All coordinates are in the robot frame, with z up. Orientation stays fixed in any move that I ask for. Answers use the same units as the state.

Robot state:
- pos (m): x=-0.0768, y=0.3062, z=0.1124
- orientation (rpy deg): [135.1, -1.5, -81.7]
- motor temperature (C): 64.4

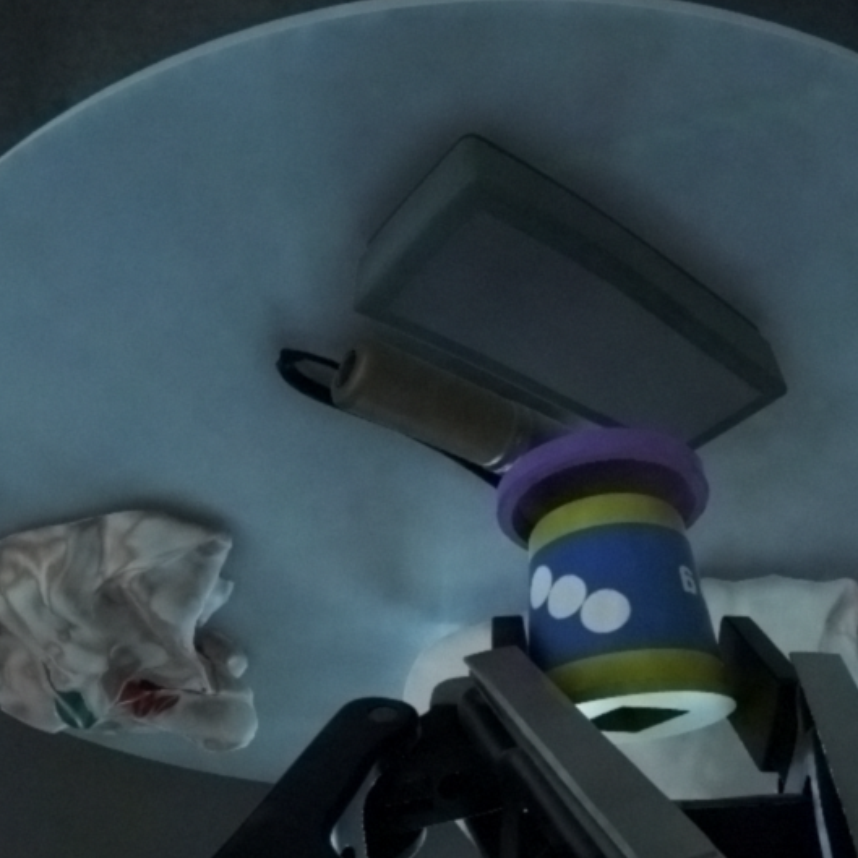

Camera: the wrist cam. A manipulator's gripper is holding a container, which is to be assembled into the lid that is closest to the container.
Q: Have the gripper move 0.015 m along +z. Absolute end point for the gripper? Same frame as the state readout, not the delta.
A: x=-0.0768, y=0.3062, z=0.1274

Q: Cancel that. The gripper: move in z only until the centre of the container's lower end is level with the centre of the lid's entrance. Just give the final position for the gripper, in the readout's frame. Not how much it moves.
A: x=-0.0768, y=0.3062, z=0.1102
